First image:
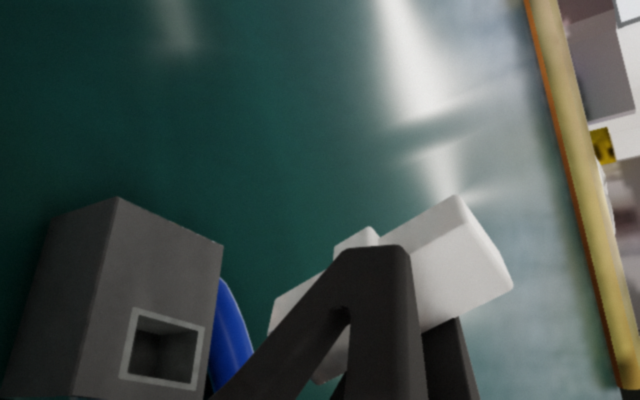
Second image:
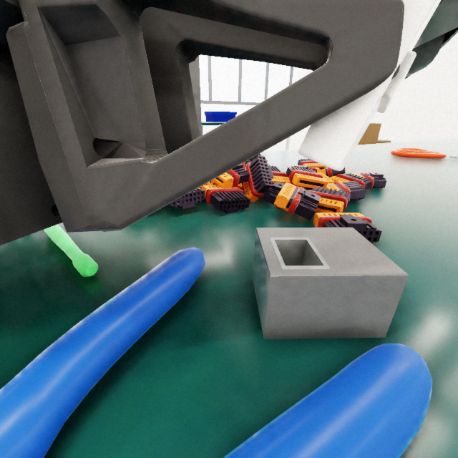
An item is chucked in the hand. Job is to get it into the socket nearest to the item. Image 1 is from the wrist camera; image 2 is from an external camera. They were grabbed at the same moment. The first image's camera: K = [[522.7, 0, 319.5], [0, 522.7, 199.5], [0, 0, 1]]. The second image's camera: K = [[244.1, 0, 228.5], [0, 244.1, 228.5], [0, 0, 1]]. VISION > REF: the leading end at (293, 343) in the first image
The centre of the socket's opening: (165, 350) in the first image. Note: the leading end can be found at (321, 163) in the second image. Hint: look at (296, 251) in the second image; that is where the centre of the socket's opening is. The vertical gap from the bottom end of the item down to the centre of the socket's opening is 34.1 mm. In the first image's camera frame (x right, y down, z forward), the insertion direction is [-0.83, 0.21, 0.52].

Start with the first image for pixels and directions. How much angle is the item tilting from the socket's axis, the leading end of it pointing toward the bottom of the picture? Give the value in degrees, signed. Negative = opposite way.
+20
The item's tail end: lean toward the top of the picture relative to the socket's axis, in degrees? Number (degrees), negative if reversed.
+20
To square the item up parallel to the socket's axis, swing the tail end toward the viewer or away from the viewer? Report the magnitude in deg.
5 degrees toward
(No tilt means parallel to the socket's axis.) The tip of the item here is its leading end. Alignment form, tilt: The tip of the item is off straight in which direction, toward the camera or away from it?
The tip is off straight by 5° toward the camera.
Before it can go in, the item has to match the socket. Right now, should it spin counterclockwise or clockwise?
counterclockwise
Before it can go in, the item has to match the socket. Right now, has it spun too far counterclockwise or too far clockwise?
clockwise
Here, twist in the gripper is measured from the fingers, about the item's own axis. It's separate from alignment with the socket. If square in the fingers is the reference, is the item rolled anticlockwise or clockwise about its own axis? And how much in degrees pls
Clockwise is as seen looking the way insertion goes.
16 degrees clockwise
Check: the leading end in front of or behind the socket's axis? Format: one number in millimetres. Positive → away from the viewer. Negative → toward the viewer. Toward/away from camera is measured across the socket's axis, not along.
+7.2
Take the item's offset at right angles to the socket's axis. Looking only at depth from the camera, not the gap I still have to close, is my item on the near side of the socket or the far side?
It's on the far side.
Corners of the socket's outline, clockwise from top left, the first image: (138, 314), (198, 331), (190, 384), (127, 373)
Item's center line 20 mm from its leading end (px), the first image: (367, 303)
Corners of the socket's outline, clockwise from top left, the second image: (274, 239), (306, 239), (324, 265), (285, 265)
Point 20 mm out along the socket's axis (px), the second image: (304, 201)
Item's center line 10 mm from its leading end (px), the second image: (339, 129)
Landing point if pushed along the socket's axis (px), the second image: (305, 261)
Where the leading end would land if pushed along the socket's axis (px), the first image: (187, 351)
